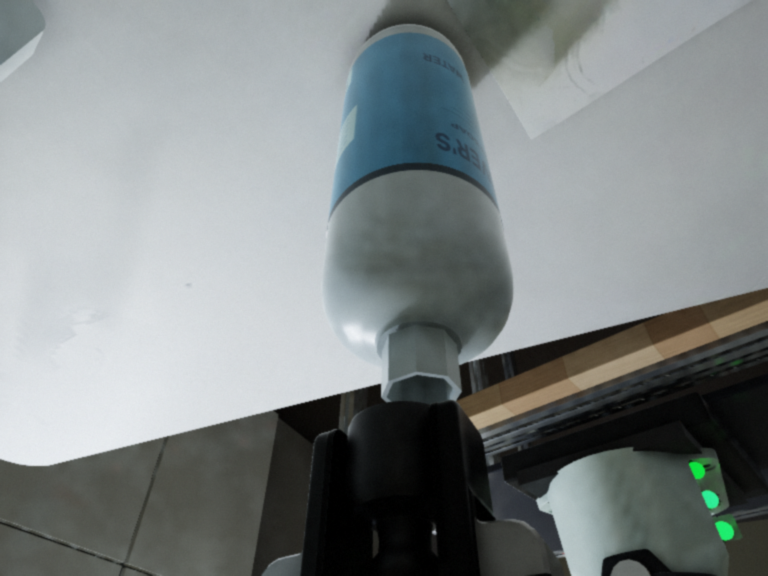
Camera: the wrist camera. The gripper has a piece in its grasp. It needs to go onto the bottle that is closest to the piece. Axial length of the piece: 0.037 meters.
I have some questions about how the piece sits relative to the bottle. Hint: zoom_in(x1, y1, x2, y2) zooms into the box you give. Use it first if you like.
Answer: zoom_in(230, 246, 560, 576)
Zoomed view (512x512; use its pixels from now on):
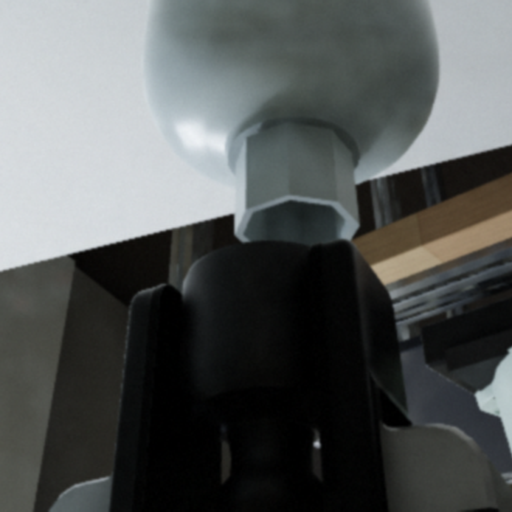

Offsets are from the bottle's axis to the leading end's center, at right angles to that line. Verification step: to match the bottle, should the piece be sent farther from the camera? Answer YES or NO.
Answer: YES

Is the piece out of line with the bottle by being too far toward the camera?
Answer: Yes

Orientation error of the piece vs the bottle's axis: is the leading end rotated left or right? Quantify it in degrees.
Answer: 1° left

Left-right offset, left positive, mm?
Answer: 5.5 mm

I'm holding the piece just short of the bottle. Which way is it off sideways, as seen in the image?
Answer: Left.

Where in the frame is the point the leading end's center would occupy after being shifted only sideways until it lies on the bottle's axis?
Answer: [299, 292]

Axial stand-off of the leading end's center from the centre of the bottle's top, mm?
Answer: 12.2 mm

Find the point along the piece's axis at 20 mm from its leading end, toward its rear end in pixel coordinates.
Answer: [270, 403]

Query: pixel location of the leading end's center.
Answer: [266, 280]

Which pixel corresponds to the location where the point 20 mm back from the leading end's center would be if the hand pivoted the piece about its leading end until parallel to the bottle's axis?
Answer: [268, 402]

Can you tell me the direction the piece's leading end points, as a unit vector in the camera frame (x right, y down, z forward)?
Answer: [0.00, -0.73, 0.69]

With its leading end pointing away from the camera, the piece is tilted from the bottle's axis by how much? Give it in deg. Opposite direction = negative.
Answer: 0

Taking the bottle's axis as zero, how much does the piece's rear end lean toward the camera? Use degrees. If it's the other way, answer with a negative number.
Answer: 0

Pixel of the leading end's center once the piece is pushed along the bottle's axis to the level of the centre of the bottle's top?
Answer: [265, 218]

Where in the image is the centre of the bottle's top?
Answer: [296, 230]
